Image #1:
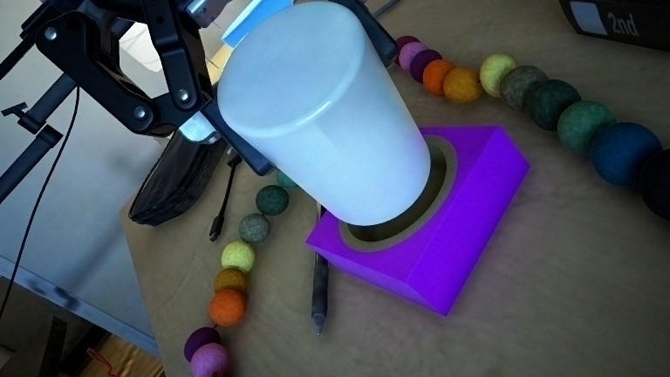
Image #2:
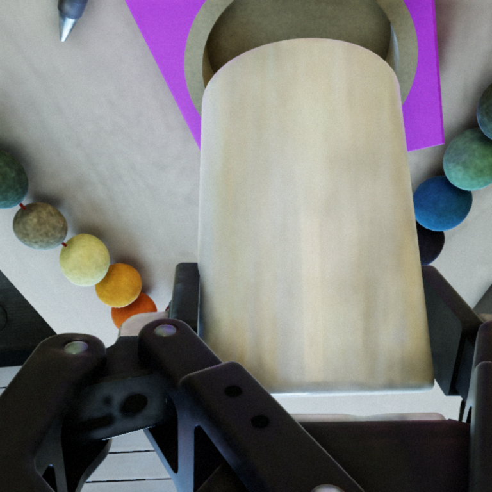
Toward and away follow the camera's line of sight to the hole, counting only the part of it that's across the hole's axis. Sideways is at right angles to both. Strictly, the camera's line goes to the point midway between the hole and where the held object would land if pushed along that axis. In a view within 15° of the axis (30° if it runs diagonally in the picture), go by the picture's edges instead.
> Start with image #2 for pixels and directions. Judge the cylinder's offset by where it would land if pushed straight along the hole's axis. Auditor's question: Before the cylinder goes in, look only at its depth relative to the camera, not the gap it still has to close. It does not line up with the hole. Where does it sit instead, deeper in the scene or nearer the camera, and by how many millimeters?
Nearer the camera, 1 mm
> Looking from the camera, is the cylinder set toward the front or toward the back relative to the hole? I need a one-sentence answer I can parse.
It is set toward the front.
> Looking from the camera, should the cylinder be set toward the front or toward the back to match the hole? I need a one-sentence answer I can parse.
It should be set toward the back.
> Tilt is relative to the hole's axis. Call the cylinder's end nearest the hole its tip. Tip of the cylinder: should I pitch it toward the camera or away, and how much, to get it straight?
Away, 23.4°
